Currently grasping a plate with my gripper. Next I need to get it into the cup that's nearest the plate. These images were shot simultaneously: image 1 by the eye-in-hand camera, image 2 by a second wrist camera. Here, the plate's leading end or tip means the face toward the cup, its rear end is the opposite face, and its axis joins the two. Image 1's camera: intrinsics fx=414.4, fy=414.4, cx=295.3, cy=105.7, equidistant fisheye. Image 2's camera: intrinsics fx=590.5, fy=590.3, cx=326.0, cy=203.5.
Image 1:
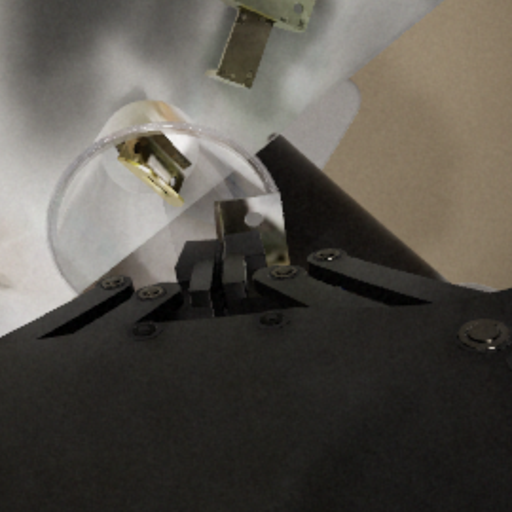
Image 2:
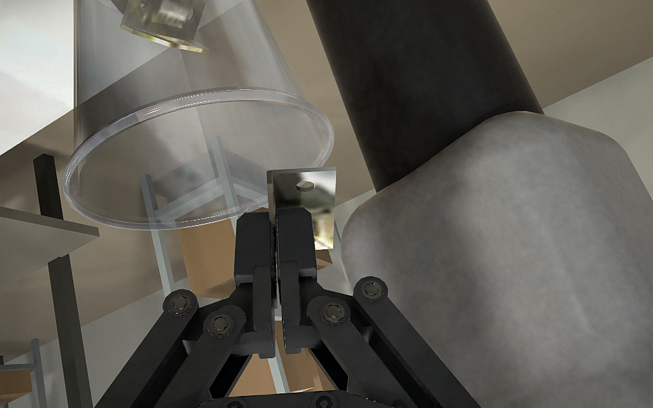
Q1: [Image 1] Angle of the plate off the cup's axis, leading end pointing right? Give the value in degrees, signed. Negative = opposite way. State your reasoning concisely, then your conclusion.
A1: Leading end at (258, 265)
10 mm back along its center line: (261, 284)
If it were straight, that would be at (271, 287)
The difference has a component of 8.1 px left
At about 4.02 px/mm, that's 8.1 / 4.02 = 2.0 mm
Its rear end leans asin(2.0 / 10) = 12° that way, so its leading end points right
Answer: 12
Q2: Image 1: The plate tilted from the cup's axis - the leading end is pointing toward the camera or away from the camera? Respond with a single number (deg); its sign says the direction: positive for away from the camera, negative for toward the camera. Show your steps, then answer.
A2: If it were straight, the plate would be seen about 41° from end-on
It's seen about 29° from end-on
Its rear end leans 41 - 29 = 12° toward the camera, so its leading end points away from the camera
Answer: 12
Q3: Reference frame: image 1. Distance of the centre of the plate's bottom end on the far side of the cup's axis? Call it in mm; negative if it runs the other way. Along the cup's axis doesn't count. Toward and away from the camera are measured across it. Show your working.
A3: Image 1: leading end at (258, 265), cup at (168, 241)
Image 2: leading end at (303, 211), cup at (207, 174)
Let g be the gap along the axis, d the offset away from image 1's camera, and s the offset to the right in image 1
s ≈ 21.0 mm
In image 1 it looks 11.5 mm out along the axis: 0.55 g + 0.82 d - 0.13 s = 11.5
In image 2 it looks 15.5 mm out along the axis: 0.9 g + 0.43 d - 0.07 s = 15.5
Solving: g = 15.5 mm, d = 6.9 mm
Answer: 6.9
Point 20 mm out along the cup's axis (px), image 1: (178, 284)
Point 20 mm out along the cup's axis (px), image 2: (225, 243)
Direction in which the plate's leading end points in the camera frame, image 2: [-0.07, -0.84, 0.53]
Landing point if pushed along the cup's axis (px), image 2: (287, 161)
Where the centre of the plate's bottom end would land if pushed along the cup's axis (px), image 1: (242, 235)
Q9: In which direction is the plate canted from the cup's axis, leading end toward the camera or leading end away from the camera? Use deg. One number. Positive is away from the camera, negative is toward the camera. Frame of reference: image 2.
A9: 11
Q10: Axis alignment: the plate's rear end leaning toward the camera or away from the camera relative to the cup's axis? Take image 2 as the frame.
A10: Toward
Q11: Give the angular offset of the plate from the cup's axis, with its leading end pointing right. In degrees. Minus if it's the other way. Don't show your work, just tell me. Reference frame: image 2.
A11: 13
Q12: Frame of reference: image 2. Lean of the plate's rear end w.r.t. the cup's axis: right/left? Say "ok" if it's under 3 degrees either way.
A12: Left
